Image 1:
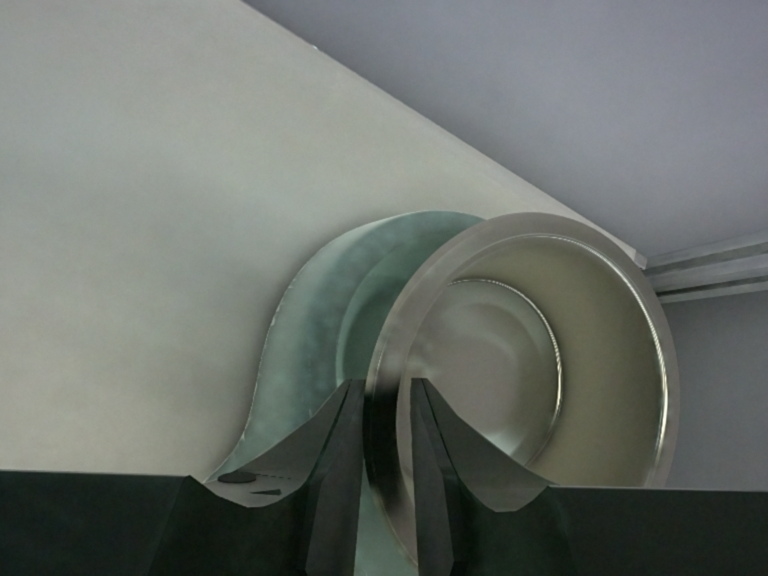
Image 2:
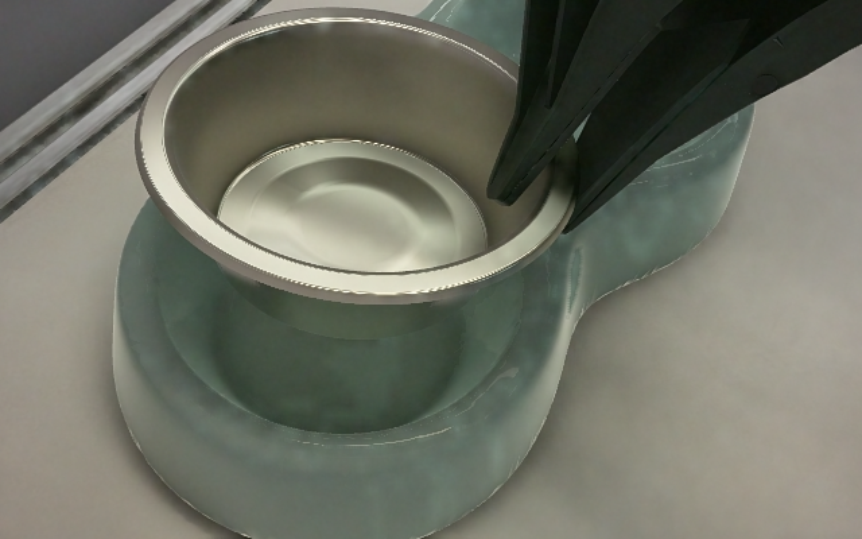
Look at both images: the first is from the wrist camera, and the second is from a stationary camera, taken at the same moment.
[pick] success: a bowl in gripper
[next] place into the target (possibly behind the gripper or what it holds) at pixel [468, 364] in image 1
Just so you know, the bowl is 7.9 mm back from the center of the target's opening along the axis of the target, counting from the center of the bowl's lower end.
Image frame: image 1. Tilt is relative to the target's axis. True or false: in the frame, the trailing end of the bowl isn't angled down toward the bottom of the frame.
False
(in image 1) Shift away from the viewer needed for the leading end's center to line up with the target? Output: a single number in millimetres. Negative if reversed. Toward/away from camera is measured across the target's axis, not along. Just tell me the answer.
0.9
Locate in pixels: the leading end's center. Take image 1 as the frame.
(476, 385)
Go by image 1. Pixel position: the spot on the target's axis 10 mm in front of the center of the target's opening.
(481, 365)
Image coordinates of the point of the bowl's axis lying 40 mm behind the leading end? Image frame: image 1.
(542, 405)
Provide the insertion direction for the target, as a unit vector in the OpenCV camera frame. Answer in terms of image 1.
[-0.38, 0.16, 0.91]
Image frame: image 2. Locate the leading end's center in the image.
(354, 230)
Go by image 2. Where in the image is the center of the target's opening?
(343, 263)
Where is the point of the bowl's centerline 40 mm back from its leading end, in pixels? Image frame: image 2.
(364, 138)
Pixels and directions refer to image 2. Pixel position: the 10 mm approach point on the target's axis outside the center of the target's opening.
(345, 245)
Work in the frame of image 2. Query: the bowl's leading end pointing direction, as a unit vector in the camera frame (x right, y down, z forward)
[-0.14, 0.67, 0.73]
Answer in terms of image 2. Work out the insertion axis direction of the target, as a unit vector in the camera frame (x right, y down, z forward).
[-0.12, 0.57, 0.81]
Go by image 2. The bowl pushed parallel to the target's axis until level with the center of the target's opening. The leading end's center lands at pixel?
(353, 244)
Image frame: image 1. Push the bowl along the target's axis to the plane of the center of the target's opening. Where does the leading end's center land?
(466, 384)
